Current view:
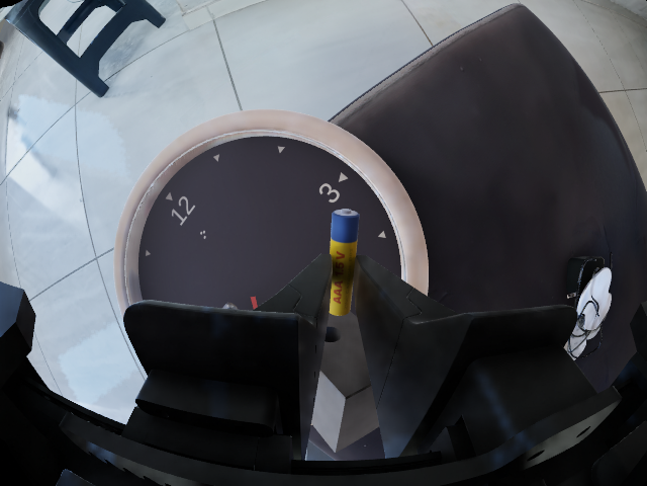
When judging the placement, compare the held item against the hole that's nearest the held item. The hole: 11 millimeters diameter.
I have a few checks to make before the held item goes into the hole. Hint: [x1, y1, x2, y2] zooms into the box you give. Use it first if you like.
[260, 240, 390, 370]
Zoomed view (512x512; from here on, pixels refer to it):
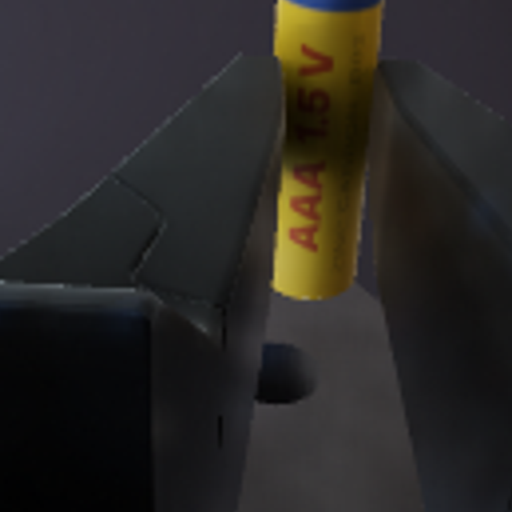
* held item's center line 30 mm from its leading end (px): x=328, y=22
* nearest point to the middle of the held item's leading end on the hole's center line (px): x=280, y=291
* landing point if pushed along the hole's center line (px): x=300, y=356
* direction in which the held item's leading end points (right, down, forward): [-0.04, 0.93, 0.37]
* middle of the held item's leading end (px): x=308, y=276
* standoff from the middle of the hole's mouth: 11 mm

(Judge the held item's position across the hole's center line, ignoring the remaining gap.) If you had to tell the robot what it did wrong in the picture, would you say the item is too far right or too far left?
I'd say it's too far right.

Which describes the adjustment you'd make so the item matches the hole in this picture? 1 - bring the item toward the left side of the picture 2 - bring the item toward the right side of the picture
1
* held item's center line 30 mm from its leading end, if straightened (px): x=331, y=22

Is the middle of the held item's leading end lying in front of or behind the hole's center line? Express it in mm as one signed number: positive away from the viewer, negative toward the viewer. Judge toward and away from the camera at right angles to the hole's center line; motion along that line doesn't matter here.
+3

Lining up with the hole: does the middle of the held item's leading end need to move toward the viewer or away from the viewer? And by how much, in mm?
toward, 3 mm
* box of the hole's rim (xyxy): [224, 342, 322, 404]
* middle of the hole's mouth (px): x=273, y=372

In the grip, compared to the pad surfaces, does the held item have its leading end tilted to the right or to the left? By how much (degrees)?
0°
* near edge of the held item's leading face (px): x=306, y=304
